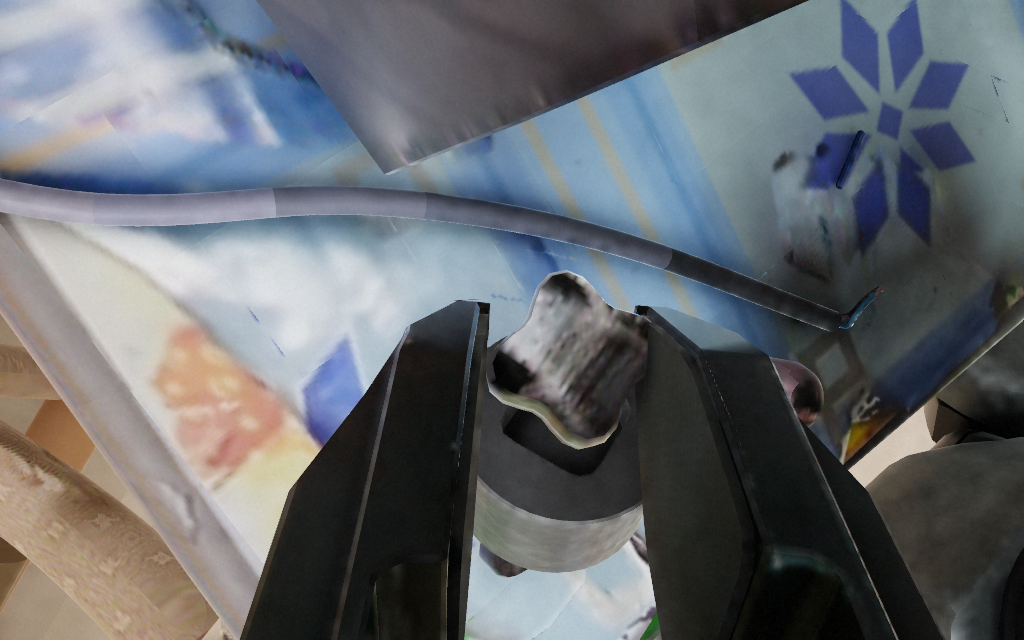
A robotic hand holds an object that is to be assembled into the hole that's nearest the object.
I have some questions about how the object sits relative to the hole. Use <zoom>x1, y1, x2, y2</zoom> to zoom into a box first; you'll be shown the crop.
<zoom>290, 130, 800, 640</zoom>
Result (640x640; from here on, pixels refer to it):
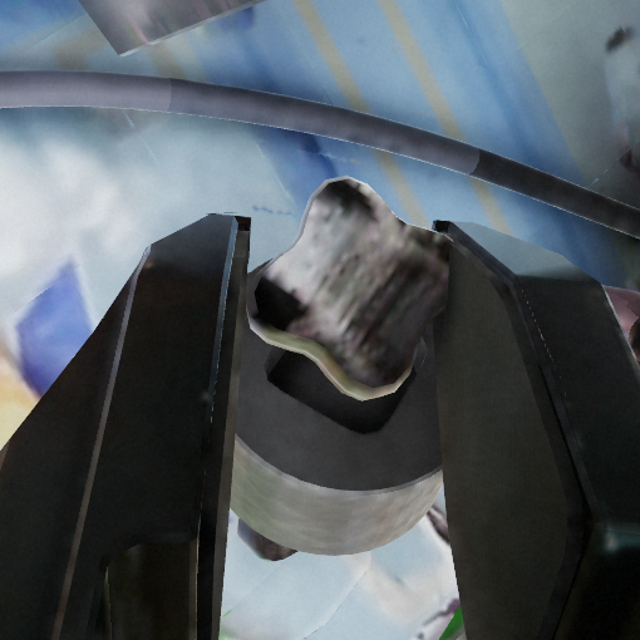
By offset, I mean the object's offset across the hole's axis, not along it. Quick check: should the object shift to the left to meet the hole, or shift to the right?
It should shift to the right.
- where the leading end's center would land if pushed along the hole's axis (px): (318, 414)
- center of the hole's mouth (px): (347, 357)
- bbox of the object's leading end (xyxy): [233, 186, 461, 415]
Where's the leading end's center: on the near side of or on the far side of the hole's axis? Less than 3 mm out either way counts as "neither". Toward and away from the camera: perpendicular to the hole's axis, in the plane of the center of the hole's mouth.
near side
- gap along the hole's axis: 29.0 mm
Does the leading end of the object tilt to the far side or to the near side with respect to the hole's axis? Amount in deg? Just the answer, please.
far side, 25 degrees
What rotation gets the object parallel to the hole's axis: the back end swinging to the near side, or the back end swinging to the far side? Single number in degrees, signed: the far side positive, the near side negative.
25
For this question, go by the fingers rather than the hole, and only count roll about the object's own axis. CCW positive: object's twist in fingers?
-31°
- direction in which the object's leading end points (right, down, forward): [-0.03, 0.20, 0.98]
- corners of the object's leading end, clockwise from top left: (326, 186), (461, 276), (371, 415), (233, 321)
